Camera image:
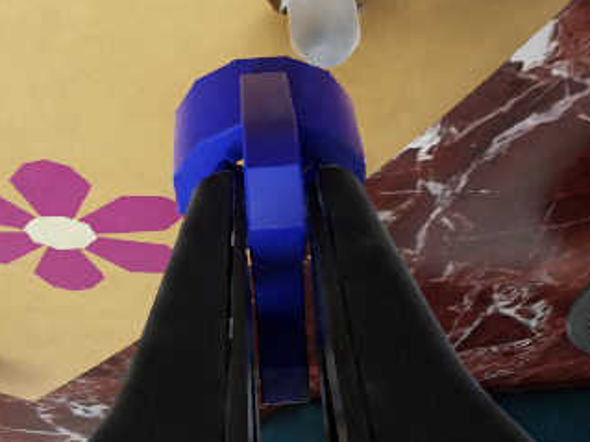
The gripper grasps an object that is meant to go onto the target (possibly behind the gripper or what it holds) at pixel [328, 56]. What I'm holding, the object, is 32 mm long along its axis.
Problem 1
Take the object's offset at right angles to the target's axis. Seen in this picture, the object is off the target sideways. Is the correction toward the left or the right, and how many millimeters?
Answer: Toward the right, 8.6 mm
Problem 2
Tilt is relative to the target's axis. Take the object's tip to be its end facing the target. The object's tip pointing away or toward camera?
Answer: away
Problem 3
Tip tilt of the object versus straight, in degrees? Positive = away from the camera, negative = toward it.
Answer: +13°
